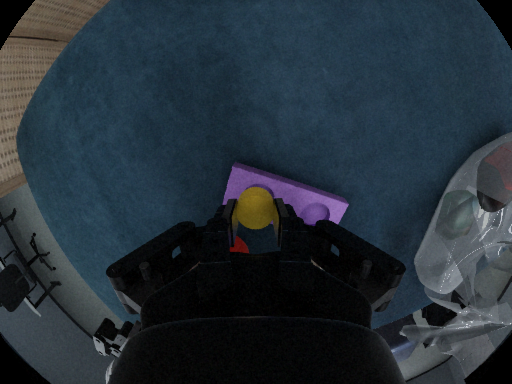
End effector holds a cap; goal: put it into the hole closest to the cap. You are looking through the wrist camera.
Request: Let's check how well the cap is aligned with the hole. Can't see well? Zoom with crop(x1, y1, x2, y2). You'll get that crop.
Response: crop(220, 130, 320, 230)
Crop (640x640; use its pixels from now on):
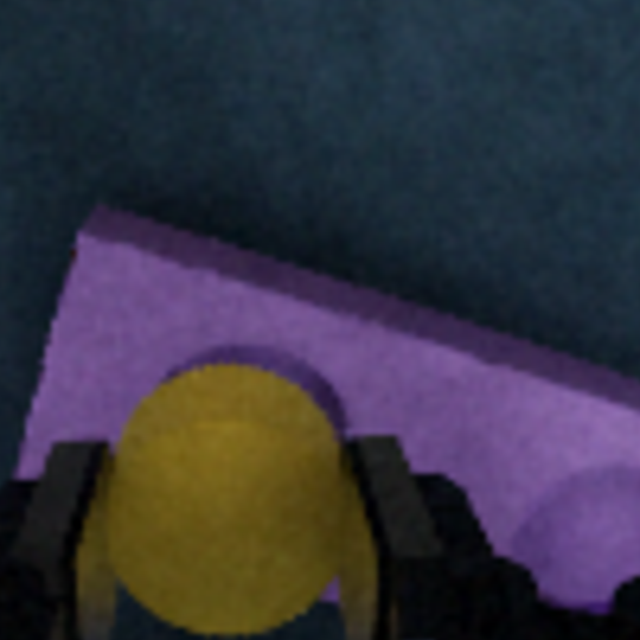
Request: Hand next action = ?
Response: Tilt the cap's tail end 4° left, pivoting on its leading end. Shift the cap 1.8 mm right and 9.6 mm away from the camera. Then push it straight in.
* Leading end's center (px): (228, 469)
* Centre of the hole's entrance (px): (246, 442)
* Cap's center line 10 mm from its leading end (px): (227, 503)
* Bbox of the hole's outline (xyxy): [142, 343, 351, 534]
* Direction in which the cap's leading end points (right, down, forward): [0.01, -0.37, 0.93]
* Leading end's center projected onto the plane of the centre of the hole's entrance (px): (244, 383)
